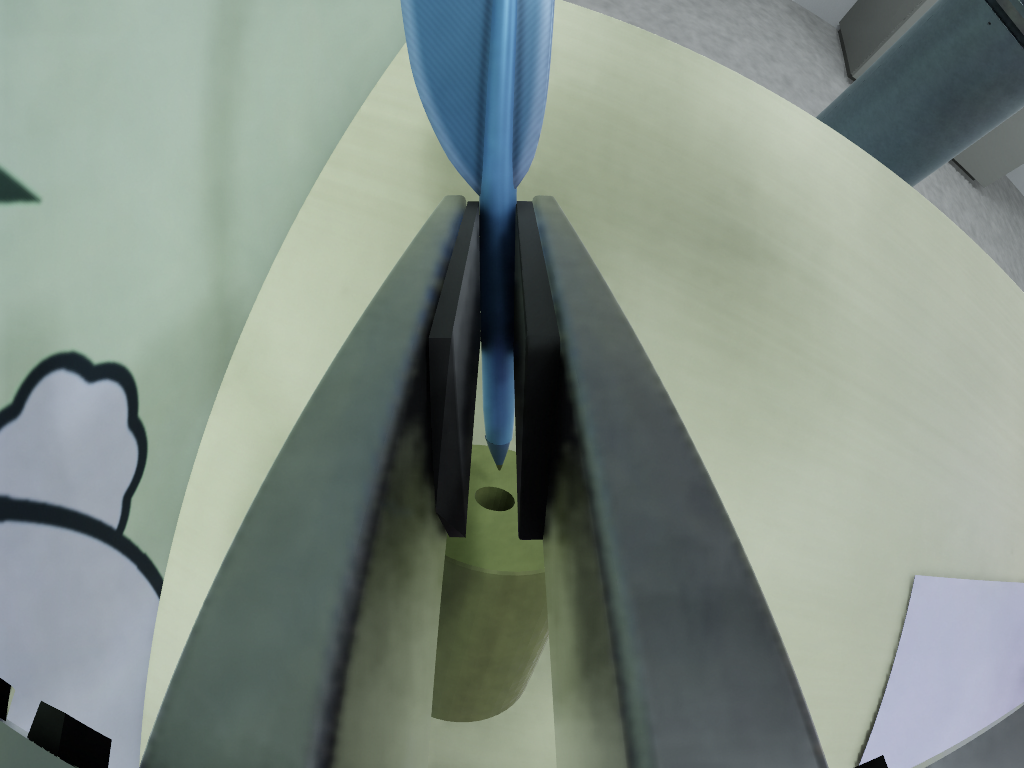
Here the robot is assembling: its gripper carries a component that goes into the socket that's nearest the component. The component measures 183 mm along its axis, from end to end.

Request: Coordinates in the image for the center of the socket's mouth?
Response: (494, 498)
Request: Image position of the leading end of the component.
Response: (499, 469)
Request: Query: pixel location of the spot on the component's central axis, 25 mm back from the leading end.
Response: (496, 371)
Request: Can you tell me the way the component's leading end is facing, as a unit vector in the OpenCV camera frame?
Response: [0.01, 0.88, 0.47]
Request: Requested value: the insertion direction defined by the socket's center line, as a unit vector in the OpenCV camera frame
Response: [-0.21, 0.90, 0.39]
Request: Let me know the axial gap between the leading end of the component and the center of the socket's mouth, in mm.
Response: 4.6
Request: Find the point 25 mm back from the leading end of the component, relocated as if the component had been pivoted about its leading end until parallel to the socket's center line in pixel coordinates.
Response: (523, 369)
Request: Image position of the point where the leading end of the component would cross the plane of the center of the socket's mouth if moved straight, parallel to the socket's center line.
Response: (495, 485)
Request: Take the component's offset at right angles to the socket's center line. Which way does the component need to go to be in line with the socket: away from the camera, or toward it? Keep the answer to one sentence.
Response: It needs to go toward the camera.
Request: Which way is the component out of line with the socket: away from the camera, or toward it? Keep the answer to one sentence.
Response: It is out of line away from the camera.
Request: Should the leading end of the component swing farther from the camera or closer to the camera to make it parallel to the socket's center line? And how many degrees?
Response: 6° closer
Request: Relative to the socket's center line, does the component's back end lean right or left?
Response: Left
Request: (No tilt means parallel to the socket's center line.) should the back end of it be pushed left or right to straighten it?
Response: right
